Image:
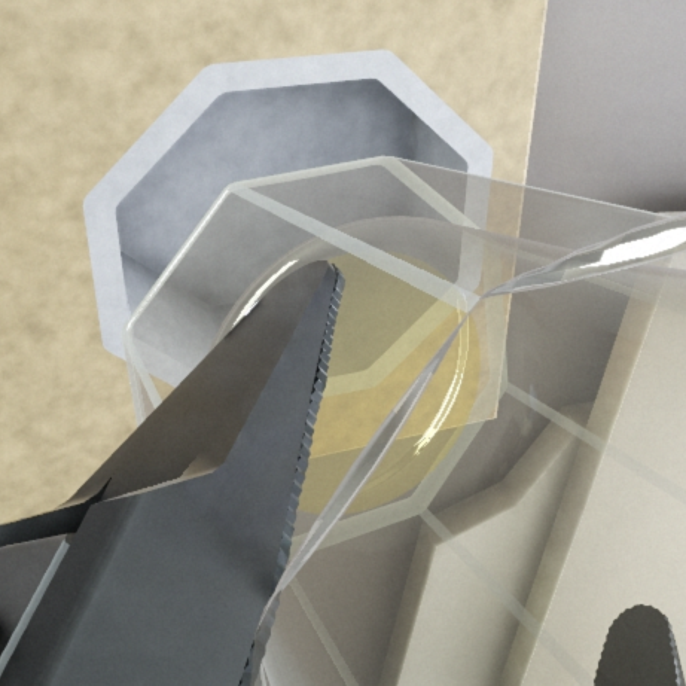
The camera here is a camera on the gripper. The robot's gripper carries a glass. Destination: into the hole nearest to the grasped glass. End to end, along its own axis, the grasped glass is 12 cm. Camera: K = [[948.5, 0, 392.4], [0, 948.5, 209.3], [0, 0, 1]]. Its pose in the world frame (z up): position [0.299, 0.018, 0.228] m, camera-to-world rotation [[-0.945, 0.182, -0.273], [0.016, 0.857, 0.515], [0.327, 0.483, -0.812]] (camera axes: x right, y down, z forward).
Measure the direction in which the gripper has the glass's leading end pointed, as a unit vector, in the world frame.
[0.14, 0.29, -0.95]
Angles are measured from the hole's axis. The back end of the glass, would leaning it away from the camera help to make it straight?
Yes
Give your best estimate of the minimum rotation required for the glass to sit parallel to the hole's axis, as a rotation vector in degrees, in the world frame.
[-17, 8, 0]
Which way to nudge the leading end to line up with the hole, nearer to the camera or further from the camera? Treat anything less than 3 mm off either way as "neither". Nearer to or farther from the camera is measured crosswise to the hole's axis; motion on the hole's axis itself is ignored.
neither
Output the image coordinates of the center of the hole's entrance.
x=302, y=247
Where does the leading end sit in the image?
x=328, y=356
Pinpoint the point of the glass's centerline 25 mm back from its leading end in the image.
x=400, y=419
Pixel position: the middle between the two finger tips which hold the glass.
x=504, y=449
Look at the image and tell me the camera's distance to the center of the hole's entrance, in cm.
17.3 cm
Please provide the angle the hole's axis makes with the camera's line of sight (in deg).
35
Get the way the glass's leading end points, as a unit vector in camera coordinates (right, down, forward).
[-0.43, -0.19, 0.88]
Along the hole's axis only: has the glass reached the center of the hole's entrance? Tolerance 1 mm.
no
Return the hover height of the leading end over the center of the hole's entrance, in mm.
31.5
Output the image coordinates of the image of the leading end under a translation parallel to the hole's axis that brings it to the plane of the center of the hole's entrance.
x=280, y=249
